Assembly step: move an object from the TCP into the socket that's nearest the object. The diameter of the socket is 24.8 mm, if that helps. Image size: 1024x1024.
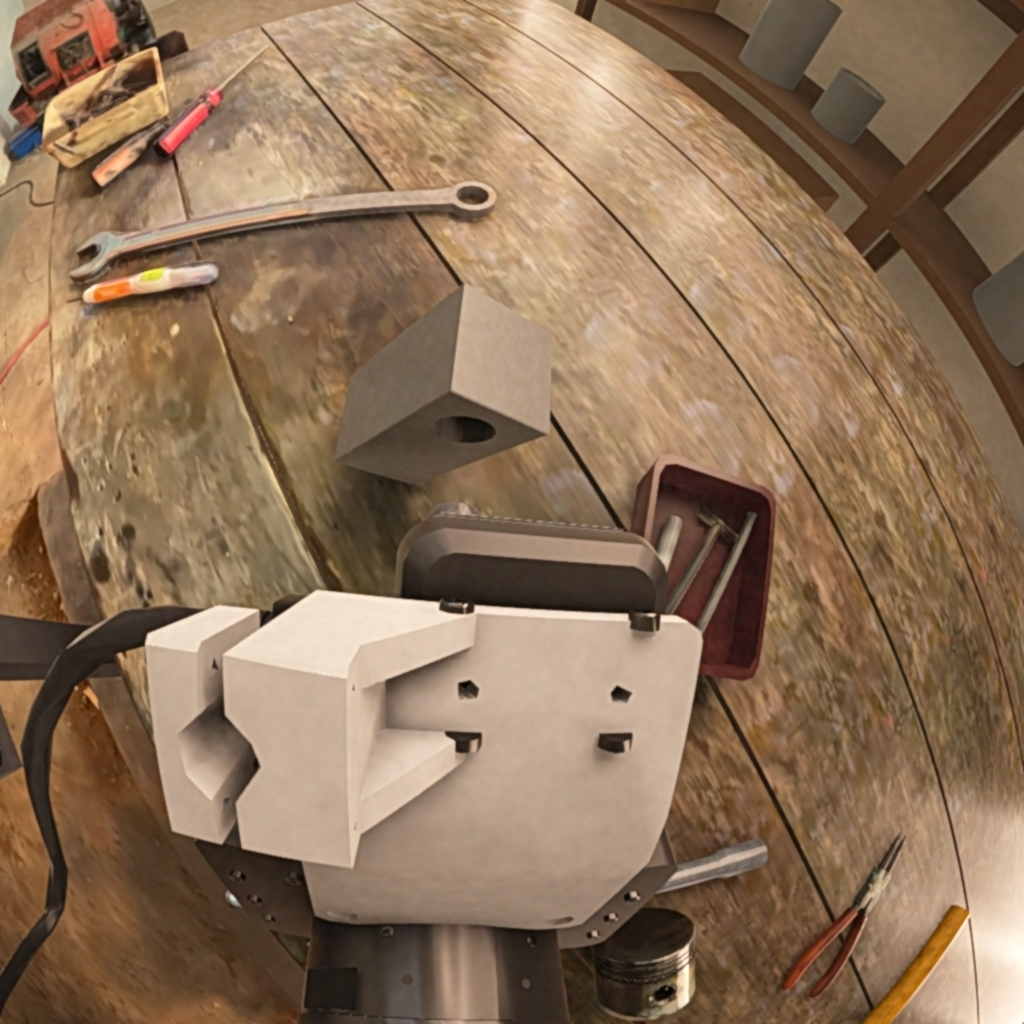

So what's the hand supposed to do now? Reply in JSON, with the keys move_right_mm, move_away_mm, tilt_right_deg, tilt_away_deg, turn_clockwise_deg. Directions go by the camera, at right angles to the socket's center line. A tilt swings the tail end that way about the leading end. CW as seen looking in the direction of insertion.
{"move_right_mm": -0.2, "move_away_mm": -6.4, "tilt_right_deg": 1, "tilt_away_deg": 0, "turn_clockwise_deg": 0}
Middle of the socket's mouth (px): (463, 430)
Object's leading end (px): (457, 505)
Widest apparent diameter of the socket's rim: 64 px
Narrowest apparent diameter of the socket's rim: 26 px
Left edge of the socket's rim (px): (431, 427)
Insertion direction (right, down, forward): [0.05, -0.96, 0.26]
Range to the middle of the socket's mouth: 19.4 cm
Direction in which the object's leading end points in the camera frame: [0.08, -0.96, 0.26]
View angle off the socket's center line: 66 deg
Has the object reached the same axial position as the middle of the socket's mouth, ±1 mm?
No
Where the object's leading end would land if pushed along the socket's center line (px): (463, 436)
